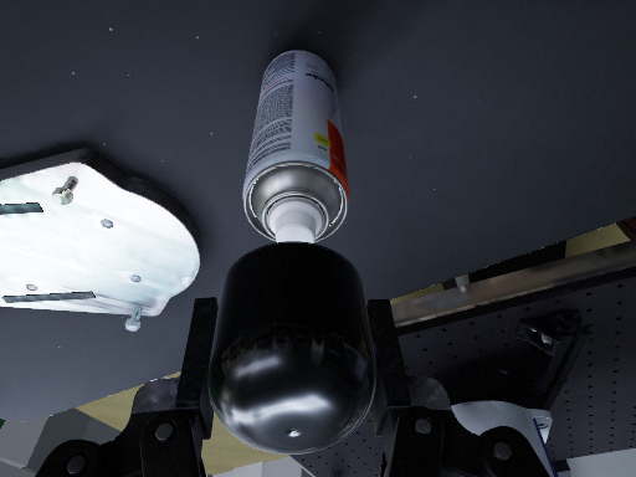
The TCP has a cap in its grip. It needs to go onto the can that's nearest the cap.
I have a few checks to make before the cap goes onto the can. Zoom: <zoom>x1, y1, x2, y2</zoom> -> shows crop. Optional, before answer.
<zoom>130, 97, 510, 477</zoom>
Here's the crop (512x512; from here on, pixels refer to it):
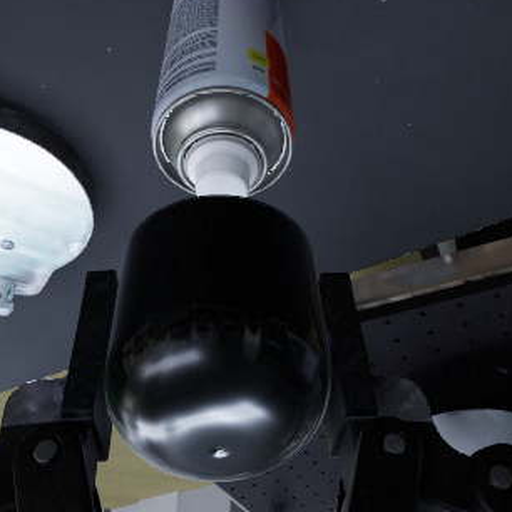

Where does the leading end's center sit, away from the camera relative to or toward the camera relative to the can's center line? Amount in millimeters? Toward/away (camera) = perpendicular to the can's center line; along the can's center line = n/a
toward, 5.6 mm

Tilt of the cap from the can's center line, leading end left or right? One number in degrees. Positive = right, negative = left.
-1

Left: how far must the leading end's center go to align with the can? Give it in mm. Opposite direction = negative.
-0.4

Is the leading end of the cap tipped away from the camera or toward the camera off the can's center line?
away

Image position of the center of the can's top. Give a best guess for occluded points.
(222, 192)

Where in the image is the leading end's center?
(219, 271)

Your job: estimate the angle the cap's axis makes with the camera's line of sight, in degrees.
44°

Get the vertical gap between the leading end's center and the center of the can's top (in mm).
37.8 mm

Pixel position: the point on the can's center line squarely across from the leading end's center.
(220, 283)

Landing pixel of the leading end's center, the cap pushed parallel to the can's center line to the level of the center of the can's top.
(221, 180)

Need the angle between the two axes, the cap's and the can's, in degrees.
6°
